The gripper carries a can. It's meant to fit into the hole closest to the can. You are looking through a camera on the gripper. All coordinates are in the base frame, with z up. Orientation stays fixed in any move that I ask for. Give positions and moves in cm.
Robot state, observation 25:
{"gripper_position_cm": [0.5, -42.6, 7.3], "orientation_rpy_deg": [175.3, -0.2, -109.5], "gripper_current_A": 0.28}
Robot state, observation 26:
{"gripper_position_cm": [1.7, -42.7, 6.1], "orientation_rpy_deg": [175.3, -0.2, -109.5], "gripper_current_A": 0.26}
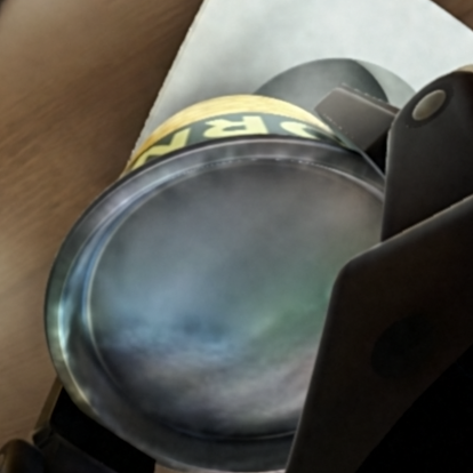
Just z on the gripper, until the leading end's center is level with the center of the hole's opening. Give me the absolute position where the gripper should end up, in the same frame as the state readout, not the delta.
[1.7, -42.7, 5.7]
